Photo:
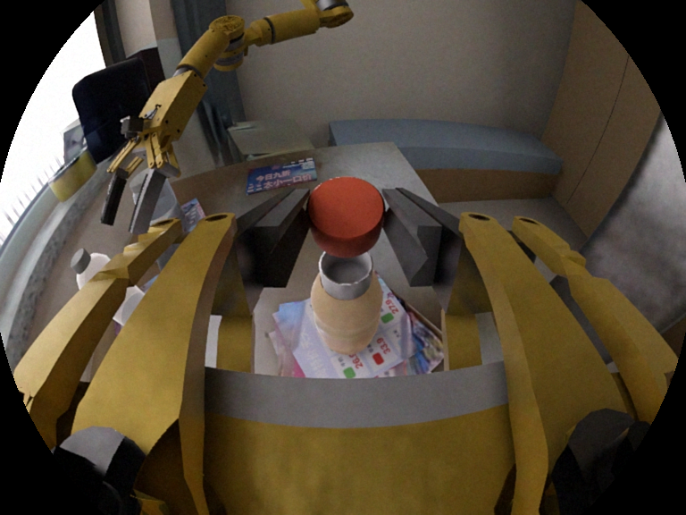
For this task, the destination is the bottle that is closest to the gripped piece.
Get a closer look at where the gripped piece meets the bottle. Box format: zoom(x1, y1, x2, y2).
zoom(280, 170, 440, 330)
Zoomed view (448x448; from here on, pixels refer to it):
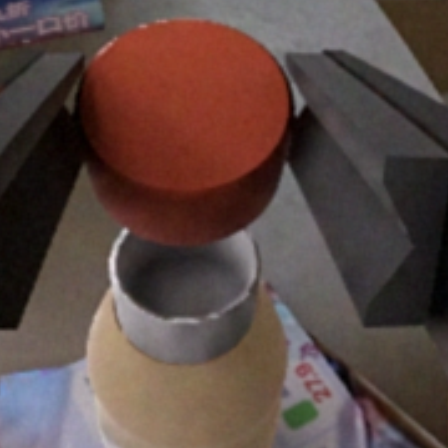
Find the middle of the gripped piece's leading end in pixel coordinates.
(185, 154)
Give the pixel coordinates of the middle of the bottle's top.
(185, 261)
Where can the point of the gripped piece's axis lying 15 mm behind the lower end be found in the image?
(184, 113)
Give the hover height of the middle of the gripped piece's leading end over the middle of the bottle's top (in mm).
32.4
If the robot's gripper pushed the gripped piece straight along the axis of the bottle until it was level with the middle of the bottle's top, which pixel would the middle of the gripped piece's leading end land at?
(186, 252)
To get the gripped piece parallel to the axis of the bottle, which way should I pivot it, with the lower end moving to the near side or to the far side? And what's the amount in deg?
15 degrees to the near side
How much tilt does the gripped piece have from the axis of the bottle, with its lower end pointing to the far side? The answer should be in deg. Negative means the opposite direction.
15
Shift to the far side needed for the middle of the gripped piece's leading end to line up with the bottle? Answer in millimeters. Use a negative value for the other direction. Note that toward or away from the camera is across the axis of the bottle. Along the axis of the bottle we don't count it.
-2.5
